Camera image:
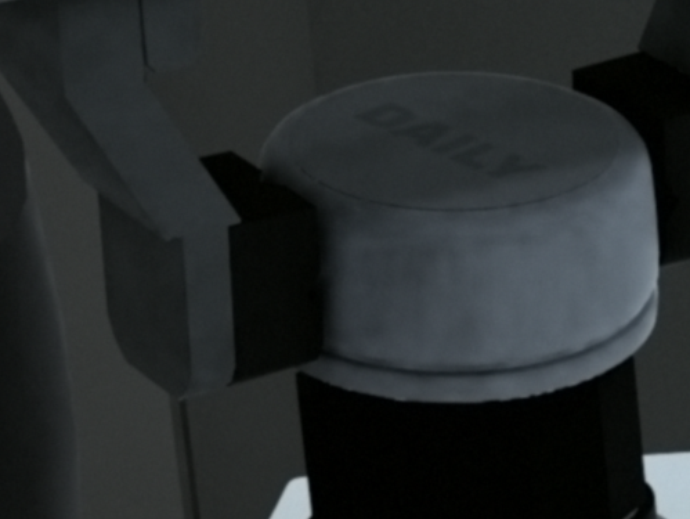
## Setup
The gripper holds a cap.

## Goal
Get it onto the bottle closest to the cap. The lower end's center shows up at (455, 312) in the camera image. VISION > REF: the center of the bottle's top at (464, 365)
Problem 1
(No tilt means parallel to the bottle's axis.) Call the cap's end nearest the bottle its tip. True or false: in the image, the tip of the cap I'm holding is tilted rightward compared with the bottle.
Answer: False

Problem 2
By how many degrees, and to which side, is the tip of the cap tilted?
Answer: 5° to the left

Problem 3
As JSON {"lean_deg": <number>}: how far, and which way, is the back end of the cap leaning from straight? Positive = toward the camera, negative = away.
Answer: {"lean_deg": 12}

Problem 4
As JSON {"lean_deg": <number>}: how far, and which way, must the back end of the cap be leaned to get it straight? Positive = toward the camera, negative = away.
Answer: {"lean_deg": -12}

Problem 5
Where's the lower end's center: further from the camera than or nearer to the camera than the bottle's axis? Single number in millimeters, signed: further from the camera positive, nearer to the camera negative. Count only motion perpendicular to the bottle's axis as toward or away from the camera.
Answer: -0.3
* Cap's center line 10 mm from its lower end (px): (455, 221)
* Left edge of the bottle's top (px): (291, 384)
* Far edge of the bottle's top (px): (459, 320)
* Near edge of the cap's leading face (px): (461, 406)
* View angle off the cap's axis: 63 deg
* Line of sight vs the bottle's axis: 74 deg
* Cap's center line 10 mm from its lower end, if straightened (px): (445, 215)
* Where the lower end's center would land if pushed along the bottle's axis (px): (461, 366)
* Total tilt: 13 deg
